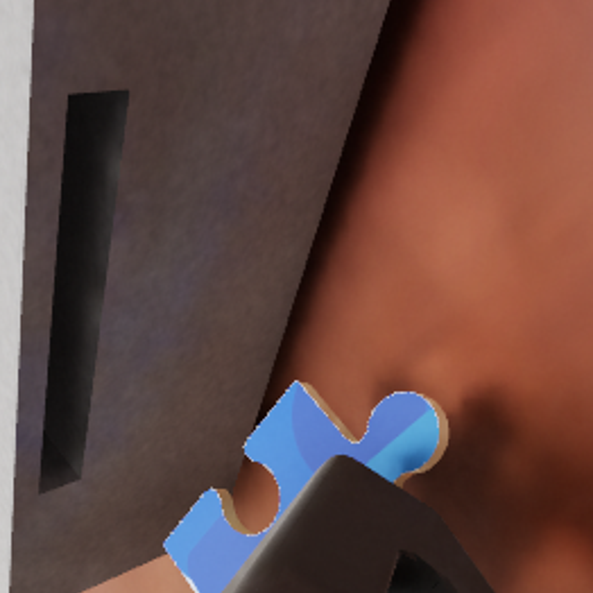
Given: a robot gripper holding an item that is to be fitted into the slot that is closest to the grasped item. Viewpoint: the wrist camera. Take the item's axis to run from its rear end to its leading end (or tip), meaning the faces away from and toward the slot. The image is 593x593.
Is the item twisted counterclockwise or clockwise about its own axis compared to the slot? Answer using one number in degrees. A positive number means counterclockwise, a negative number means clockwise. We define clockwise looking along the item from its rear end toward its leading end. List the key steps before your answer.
Across its leading end, its midline runs from (168, 544) to (302, 380)
Matched to the slot, that would run from (207, 534) to (261, 383)
So it's rolled about 27° clockwise
Final answer: -27
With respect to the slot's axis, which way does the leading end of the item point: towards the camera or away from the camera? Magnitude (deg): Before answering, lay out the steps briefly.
Leading end at (231, 466)
10 mm back along its center line: (276, 525)
If it were straight, that would be at (280, 522)
The difference has a component of 0.1 px away from the camera
At about 3.16 px/mm, that's 0.1 / 3.16 = 0.0 mm
Its rear end leans asin(0.0 / 10) = 0° that way
Final answer: 0°
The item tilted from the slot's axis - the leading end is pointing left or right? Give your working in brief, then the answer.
Leading end at (231, 466)
10 mm back along its center line: (276, 525)
If it were straight, that would be at (280, 522)
The difference has a component of 5.0 px left
At about 8.22 px/mm, that's 5.0 / 8.22 = 0.6 mm
Its rear end leans asin(0.6 / 10) = 3° that way, so its leading end points right
Final answer: right
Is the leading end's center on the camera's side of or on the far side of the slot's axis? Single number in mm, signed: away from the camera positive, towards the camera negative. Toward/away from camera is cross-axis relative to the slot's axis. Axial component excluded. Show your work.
Leading end at (231, 466), slot at (75, 328)
Gap along the axis ≈ 14.2 mm
Pushed straight in, it lands at (168, 393)
Its miss has a component of 108.0 px away from the camera
Scale that way ≈ 5.12 px/mm
Offset = 108.0 / 5.12 = 21.1 mm
Final answer: +21.1
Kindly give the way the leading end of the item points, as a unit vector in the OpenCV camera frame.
[-0.58, -0.74, 0.35]
